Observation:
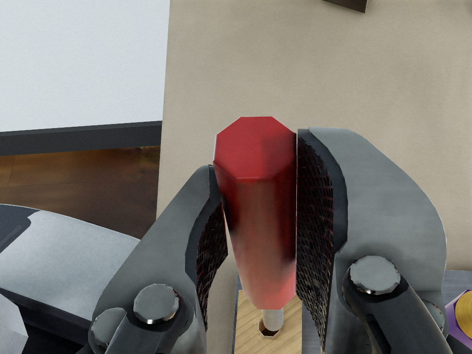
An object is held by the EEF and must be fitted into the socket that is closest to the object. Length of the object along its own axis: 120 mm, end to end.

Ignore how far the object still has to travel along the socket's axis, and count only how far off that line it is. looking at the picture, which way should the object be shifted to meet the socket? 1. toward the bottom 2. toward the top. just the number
2
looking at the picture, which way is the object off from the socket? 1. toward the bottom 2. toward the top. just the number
1
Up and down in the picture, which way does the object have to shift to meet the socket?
Up
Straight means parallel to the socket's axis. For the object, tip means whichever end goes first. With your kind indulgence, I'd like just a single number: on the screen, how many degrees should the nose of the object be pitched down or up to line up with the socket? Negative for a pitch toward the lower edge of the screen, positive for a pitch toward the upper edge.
+6.7°
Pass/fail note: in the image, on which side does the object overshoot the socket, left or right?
Right
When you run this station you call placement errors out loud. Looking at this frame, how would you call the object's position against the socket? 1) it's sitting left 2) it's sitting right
2
